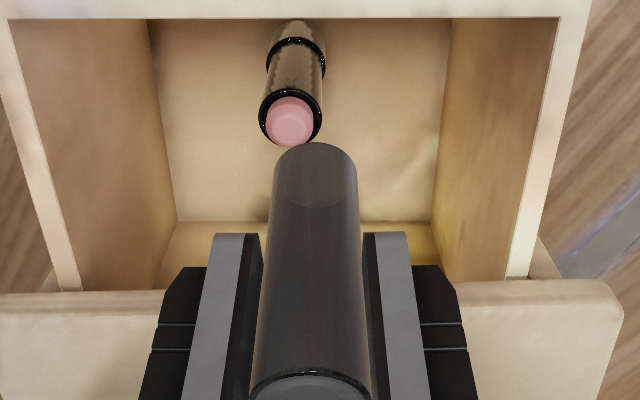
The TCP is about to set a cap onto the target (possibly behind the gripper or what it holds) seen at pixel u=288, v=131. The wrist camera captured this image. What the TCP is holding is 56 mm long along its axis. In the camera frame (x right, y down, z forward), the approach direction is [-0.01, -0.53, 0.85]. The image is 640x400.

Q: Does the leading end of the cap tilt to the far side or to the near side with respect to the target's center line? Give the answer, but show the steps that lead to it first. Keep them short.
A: Leading end at (315, 176)
50 mm back along its center line: (310, 371)
If it were straight, that would be at (315, 343)
The difference has a component of 29.3 px to the far side
At about 4.67 px/mm, that's 29.3 / 4.67 = 6.3 mm
Its back end leans asin(6.3 / 50) = 7° that way, so its leading end points to the near side
So: Near side
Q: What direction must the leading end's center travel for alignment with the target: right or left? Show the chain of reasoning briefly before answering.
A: Leading end at (315, 176), target at (288, 131)
Gap along the axis ≈ 13.7 mm
Pushed straight on, it lands at (315, 149)
Its miss has a component of 27.1 px right
Scale that way ≈ 4.16 px/mm
Offset = 27.1 / 4.16 = 6.5 mm
So: Left
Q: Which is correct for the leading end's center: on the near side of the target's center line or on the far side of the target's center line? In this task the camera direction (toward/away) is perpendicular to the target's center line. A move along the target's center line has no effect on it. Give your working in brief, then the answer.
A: Leading end at (315, 176), target at (288, 131)
Gap along the axis ≈ 13.7 mm
Pushed straight on, it lands at (315, 149)
Its miss has a component of 16.8 px to the far side
Scale that way ≈ 3.76 px/mm
Offset = 16.8 / 3.76 = 4.5 mm
So: Far side
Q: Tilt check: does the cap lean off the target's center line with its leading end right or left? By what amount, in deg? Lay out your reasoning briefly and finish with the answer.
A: Leading end at (315, 176)
50 mm back along its center line: (310, 371)
If it were straight, that would be at (315, 343)
The difference has a component of 3.2 px left
At about 6.63 px/mm, that's 3.2 / 6.63 = 0.5 mm
Its back end leans asin(0.5 / 50) = 1° that way, so its leading end points right
So: Right, 1 deg
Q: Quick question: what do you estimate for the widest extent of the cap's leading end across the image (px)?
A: 84 px
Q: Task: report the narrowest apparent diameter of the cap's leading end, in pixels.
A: 67 px
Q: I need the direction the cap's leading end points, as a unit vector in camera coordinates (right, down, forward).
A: [0.01, -0.63, 0.78]
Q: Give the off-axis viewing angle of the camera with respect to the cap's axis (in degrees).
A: 37 deg
